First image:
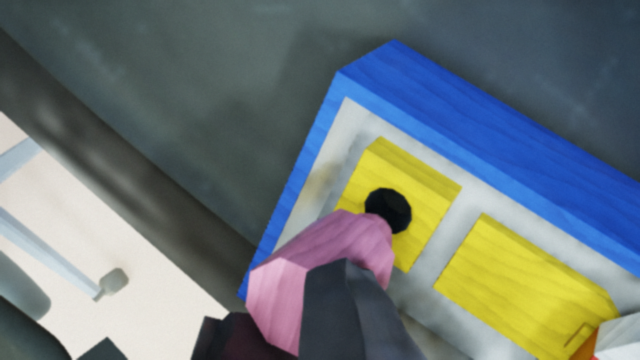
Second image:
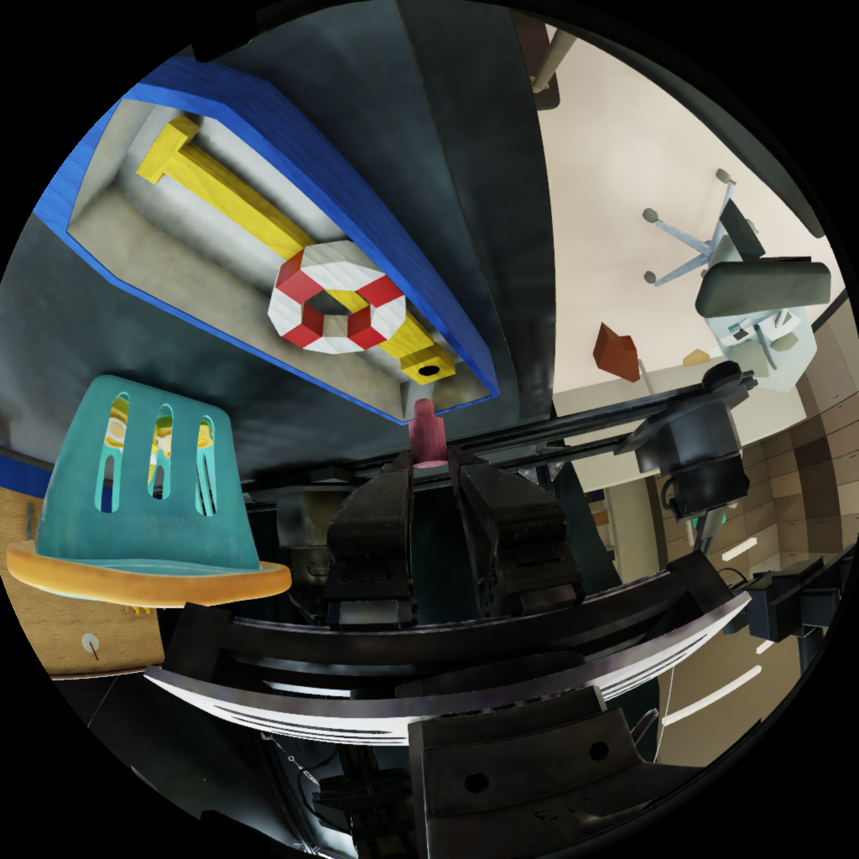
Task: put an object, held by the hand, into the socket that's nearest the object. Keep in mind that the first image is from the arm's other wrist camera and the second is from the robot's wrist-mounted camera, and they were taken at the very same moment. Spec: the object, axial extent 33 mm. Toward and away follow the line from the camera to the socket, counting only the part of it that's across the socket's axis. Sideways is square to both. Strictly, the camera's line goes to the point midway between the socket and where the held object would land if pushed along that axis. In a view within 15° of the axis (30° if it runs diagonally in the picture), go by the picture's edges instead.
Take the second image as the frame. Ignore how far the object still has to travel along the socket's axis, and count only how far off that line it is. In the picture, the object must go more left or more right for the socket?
More right
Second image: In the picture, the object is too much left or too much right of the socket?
Too much left
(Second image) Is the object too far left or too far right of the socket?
left
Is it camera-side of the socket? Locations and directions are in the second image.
No.
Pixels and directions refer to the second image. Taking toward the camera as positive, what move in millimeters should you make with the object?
1 mm
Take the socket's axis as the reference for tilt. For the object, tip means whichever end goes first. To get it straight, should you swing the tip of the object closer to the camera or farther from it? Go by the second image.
farther
